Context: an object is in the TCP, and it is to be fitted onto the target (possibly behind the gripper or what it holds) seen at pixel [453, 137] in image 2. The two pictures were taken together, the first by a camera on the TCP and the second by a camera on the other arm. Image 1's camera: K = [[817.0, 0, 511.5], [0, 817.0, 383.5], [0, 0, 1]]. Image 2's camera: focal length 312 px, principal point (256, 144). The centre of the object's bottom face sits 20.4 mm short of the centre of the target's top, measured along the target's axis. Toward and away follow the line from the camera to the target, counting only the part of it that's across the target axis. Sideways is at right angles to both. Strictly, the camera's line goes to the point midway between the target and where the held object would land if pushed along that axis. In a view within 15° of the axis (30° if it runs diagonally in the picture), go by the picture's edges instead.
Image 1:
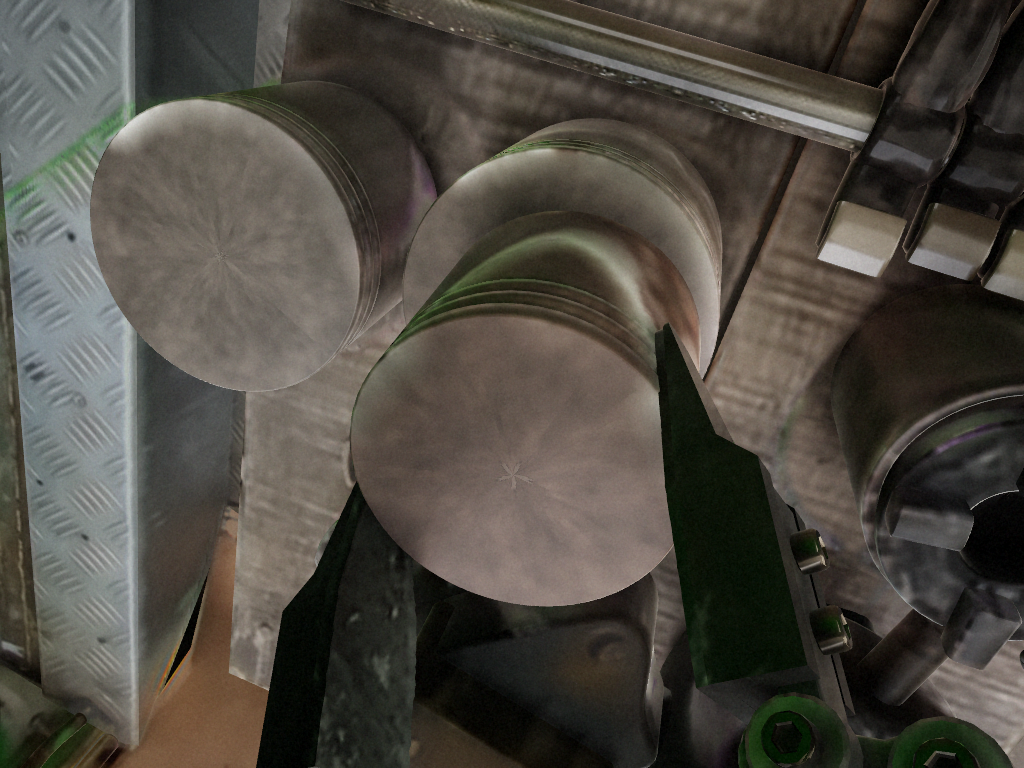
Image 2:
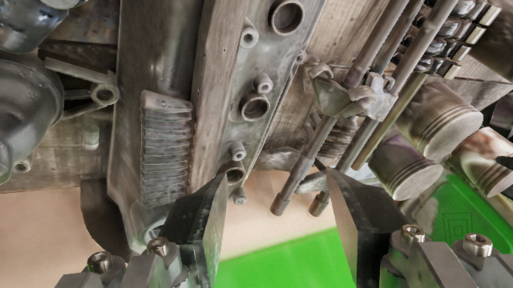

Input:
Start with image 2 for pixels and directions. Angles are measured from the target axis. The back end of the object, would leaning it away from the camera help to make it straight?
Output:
No
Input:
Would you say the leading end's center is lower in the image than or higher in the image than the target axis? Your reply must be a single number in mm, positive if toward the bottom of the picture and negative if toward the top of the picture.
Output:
-4
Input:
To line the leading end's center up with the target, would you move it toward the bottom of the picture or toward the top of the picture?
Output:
down
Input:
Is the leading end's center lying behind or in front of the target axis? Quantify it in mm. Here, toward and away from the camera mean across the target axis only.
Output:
in front, 6 mm
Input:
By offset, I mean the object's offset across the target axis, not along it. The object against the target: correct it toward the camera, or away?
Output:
away
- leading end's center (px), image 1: (566, 338)
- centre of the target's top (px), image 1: (553, 313)
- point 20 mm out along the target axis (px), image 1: (535, 343)
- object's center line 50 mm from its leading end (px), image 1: (515, 468)
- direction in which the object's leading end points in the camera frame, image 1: [0.22, -0.47, 0.85]
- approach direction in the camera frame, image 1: [0.24, -0.40, 0.89]
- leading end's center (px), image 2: (468, 145)
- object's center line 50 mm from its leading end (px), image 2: (509, 178)
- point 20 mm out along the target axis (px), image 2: (466, 149)
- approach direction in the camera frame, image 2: [-0.34, -0.69, 0.63]
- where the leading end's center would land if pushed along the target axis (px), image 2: (455, 133)
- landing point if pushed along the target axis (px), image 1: (582, 308)
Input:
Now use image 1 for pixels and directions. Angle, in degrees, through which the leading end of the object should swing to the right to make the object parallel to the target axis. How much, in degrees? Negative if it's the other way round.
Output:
3
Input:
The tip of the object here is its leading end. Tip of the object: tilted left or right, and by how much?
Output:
Left by 3°
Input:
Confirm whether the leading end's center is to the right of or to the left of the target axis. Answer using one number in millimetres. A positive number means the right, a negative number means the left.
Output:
5
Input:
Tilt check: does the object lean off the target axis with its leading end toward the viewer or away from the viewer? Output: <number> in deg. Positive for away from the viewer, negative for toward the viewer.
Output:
-4
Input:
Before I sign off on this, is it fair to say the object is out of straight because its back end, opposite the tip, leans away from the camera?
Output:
Yes
